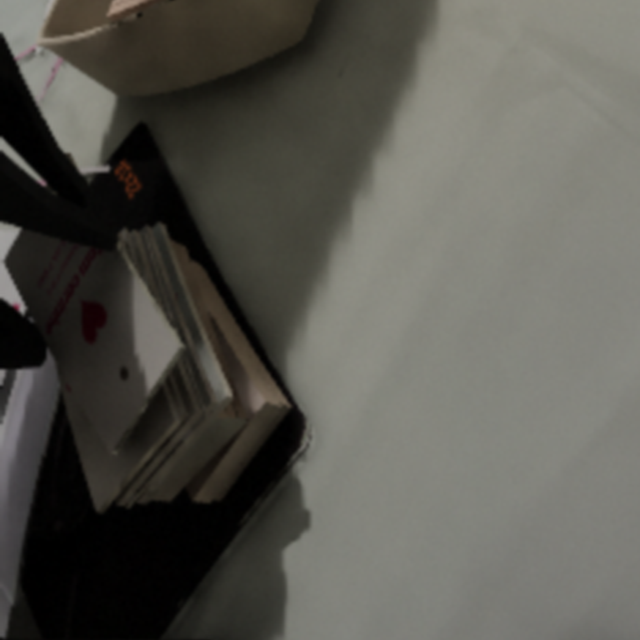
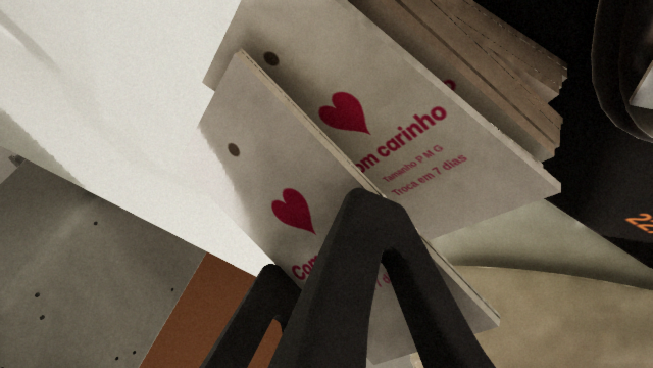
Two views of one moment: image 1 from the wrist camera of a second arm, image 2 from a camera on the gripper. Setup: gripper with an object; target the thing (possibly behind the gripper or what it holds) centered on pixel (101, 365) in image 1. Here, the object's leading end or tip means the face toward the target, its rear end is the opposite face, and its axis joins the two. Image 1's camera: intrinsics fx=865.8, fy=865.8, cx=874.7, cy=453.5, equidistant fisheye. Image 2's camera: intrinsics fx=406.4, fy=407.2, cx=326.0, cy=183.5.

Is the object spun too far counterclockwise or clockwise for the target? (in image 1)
Counterclockwise

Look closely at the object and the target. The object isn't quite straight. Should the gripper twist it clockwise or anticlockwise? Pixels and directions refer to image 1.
clockwise

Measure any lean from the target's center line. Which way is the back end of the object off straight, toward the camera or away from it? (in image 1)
Toward the camera, by 9.7°.

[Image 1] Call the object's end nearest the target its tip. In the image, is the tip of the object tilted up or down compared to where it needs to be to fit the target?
up

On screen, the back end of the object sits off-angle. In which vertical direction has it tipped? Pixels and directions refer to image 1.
Down

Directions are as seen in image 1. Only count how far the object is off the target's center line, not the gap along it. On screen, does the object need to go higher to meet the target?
No

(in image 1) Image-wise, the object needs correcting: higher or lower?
Lower

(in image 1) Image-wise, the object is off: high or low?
High

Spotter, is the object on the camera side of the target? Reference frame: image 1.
Yes

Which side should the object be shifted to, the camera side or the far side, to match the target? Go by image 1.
The far side, 8 mm.

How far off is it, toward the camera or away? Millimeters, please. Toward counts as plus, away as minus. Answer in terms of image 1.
+8 mm
